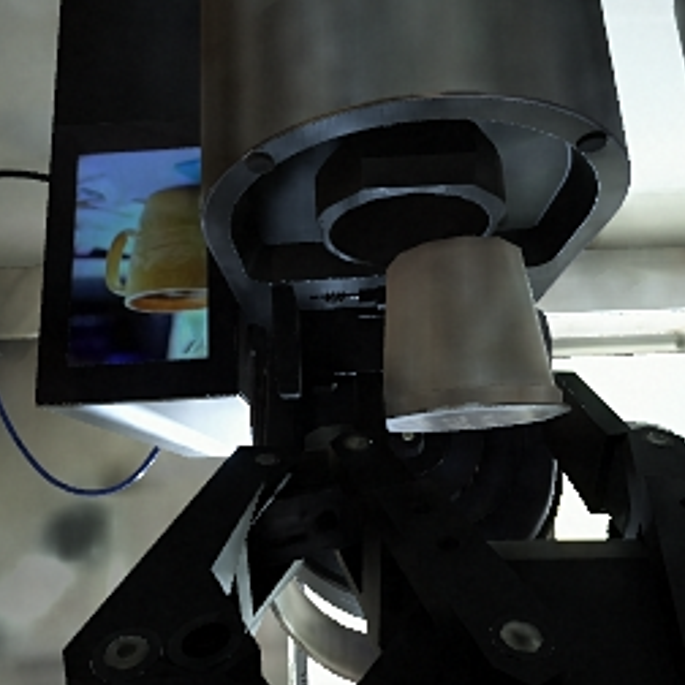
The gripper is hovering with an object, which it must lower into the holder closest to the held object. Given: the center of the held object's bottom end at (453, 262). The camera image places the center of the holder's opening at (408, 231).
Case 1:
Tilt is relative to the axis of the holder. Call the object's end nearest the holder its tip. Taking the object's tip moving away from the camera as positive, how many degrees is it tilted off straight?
-2°
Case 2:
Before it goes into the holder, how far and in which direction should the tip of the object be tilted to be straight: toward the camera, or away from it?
2° away from the camera
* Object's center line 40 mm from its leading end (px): (468, 404)
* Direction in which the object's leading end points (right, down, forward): [-0.06, -0.98, 0.20]
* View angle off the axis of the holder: 64°
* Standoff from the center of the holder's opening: 12.7 mm
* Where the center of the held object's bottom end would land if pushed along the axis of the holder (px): (448, 220)
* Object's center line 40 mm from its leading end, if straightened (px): (468, 403)
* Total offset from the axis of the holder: 12.2 mm
